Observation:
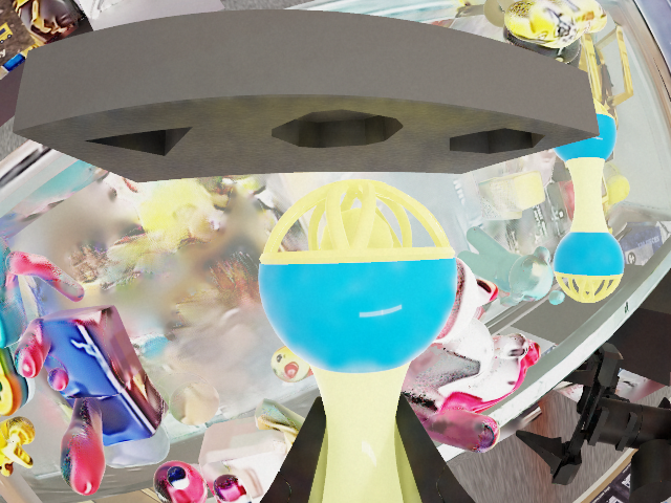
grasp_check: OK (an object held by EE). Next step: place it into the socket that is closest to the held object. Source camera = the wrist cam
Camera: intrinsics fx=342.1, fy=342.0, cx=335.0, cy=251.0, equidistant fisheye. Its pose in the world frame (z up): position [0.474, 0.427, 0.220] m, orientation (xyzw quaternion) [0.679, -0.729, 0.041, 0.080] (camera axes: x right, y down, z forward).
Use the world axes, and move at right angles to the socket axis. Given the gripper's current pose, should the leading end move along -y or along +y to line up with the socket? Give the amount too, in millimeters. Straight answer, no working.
+y, 1.3 mm
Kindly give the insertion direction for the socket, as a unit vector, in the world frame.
[1.00, -0.02, 0.00]
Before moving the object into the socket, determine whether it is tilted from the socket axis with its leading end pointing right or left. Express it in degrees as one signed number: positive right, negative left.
1
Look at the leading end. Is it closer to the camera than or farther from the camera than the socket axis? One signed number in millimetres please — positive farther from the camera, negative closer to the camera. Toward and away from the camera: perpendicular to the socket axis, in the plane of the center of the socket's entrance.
-18.5
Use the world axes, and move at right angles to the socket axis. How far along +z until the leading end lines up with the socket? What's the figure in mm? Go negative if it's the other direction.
-19.2
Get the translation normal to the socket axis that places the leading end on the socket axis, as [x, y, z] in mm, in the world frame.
[0.0, 1.3, -19.2]
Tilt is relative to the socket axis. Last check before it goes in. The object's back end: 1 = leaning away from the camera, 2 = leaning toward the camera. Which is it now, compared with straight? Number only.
2
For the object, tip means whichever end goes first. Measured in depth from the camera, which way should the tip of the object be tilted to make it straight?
Toward the camera
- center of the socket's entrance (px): [337, 132]
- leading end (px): [354, 181]
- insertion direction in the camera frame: [-0.05, -1.00, -0.06]
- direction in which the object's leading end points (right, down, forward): [-0.03, -1.00, 0.01]
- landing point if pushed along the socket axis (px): [350, 116]
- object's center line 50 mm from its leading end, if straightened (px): [360, 330]
